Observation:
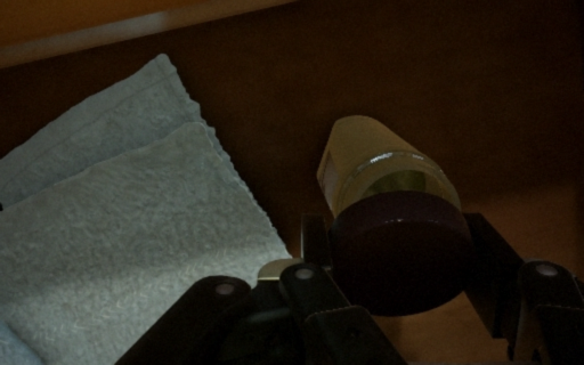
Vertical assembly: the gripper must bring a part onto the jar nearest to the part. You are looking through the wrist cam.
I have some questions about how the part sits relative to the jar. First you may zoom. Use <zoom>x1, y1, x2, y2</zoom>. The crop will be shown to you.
<zoom>274, 20, 584, 330</zoom>
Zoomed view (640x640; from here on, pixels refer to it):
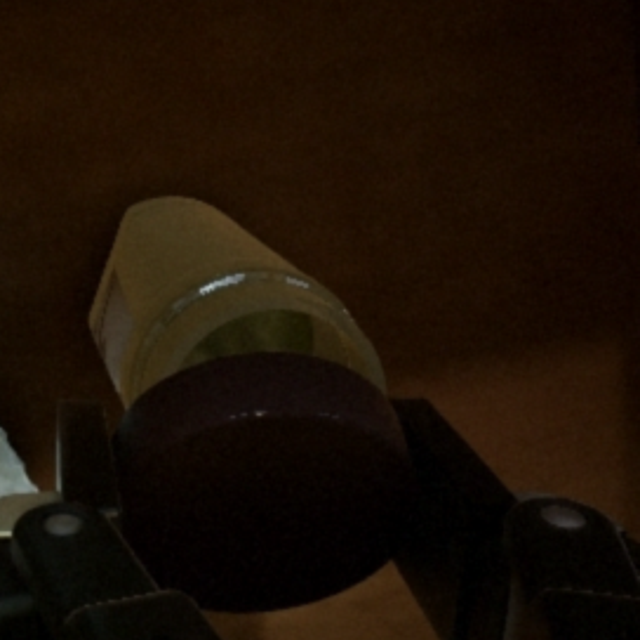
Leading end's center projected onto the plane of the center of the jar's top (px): [228, 428]

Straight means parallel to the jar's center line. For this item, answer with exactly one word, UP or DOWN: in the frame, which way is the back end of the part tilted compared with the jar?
DOWN

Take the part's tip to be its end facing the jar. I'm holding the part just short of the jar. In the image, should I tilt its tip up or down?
Down
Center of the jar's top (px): [270, 412]
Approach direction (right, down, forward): [-0.07, -0.28, 0.96]
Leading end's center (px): [249, 460]
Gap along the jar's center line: 1.29 cm
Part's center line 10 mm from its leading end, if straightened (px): [267, 488]

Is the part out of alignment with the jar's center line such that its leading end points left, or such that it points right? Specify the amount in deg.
3 deg right

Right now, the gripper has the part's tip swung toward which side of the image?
Right

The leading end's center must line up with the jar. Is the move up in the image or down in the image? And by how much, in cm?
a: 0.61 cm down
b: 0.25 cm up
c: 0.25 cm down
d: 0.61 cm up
b

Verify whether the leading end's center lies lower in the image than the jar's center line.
Yes
